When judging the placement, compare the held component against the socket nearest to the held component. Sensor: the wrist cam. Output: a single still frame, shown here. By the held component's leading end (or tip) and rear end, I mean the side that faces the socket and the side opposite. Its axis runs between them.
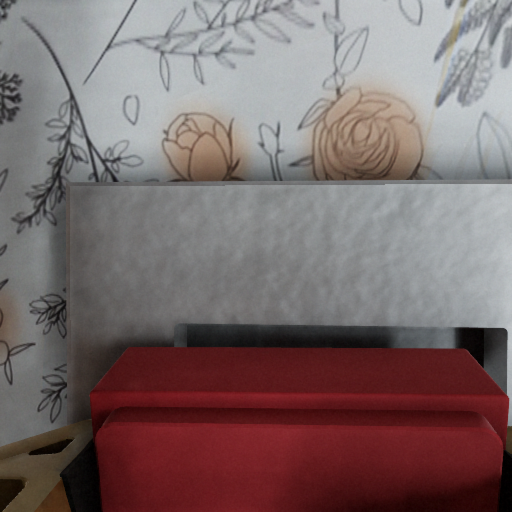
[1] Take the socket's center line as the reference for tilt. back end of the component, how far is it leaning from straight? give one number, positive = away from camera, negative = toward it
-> +9.8°

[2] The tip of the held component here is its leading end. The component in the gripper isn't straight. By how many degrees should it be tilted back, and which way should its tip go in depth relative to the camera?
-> 9.8°, tip away from the camera

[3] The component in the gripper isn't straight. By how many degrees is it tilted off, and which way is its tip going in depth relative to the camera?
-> 9.8°, tip toward the camera

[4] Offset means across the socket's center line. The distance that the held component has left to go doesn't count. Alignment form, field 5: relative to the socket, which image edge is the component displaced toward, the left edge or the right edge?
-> Left edge

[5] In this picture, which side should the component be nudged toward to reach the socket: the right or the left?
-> It should be nudged toward the right.

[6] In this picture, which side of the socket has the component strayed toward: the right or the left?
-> It has strayed toward the left.

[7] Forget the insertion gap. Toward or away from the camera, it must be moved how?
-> Toward the camera
